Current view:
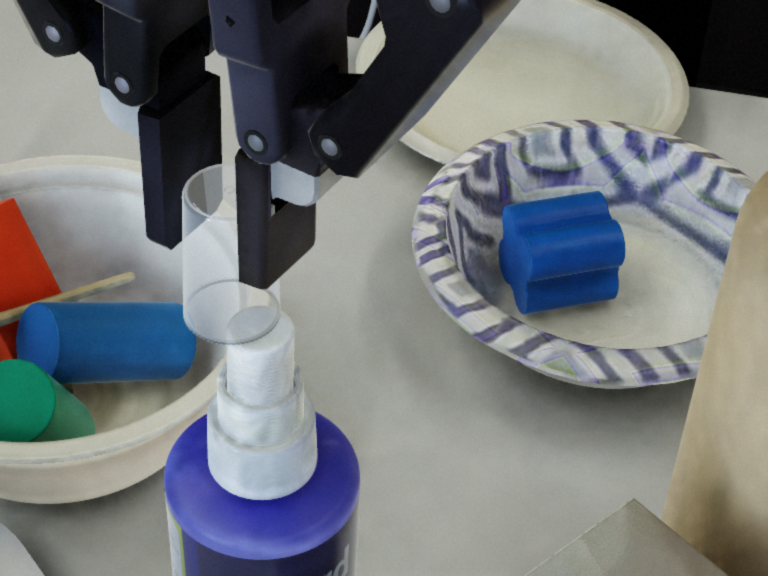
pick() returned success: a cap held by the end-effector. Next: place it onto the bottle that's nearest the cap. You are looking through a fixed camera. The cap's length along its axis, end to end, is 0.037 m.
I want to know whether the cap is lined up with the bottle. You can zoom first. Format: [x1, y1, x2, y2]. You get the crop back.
[90, 130, 360, 400]
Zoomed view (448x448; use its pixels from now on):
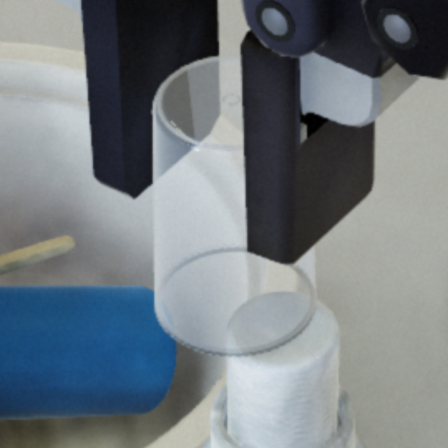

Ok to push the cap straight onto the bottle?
Not yet. Move the cap 6.6 mm right and 4.7 mm toward the camera. Then guide it straight on.

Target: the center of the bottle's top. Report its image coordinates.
[282, 327]

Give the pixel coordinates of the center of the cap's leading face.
[235, 301]

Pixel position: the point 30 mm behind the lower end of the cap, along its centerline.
[232, 139]

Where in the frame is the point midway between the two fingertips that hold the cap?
[238, 185]

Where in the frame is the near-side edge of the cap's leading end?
[236, 357]

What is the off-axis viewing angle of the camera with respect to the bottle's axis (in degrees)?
45 degrees

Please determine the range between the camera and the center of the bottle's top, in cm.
39.7 cm

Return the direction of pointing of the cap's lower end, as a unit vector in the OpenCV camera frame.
[-0.05, 0.74, 0.67]

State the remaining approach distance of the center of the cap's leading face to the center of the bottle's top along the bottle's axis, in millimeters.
0.9 mm

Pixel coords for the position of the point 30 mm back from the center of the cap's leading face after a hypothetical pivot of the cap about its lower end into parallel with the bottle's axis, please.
[230, 142]

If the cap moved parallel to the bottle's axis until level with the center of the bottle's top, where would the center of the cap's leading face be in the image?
[235, 305]
